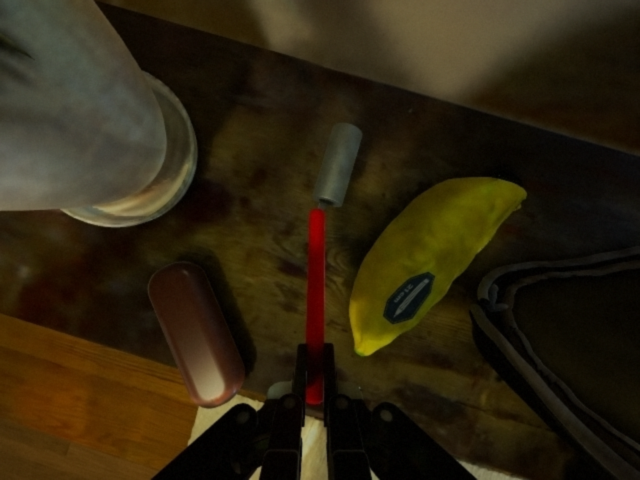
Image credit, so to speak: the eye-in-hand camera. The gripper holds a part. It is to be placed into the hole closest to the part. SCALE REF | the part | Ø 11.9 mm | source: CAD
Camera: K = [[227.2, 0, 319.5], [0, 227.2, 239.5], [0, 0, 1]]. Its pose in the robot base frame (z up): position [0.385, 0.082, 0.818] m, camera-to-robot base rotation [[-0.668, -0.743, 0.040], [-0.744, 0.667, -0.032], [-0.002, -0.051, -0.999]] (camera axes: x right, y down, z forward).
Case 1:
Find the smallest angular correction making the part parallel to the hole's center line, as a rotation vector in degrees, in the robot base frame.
[-14, -9, -15]
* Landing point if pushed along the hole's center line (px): [320, 198]
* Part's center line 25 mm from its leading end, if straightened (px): [308, 241]
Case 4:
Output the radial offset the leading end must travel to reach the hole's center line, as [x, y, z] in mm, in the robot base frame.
[-4.3, -2.6, -4.1]
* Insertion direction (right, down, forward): [0.28, -0.96, 0.05]
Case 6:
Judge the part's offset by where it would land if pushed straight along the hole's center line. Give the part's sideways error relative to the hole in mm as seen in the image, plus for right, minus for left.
-5 mm
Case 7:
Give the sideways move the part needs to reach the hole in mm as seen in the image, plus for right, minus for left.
+5 mm
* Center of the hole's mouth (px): [326, 201]
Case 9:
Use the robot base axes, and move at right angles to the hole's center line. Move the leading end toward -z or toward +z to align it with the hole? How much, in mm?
Hard to tell from this view: probably between 12 mm -z and 4 mm +z. I'd look again from closer, or from another side.
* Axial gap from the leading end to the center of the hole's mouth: 10 mm
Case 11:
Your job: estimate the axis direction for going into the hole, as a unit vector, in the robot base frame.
[0.53, -0.85, 0.00]
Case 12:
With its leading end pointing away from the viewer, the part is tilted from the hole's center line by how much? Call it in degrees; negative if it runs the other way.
18
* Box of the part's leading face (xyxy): [310, 207, 324, 214]
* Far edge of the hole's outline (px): [326, 203]
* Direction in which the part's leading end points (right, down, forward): [0.01, -0.94, 0.33]
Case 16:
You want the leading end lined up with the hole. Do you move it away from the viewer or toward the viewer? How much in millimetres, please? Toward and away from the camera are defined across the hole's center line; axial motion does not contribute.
Hard to tell from this view: somewhere between 3 mm toward and 13 mm away. A closer look or another angle would help.
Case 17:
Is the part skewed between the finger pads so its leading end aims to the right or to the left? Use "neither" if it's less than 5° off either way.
neither
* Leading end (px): [317, 211]
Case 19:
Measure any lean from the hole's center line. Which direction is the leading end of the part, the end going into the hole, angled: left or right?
left
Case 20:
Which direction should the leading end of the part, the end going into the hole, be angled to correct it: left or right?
right
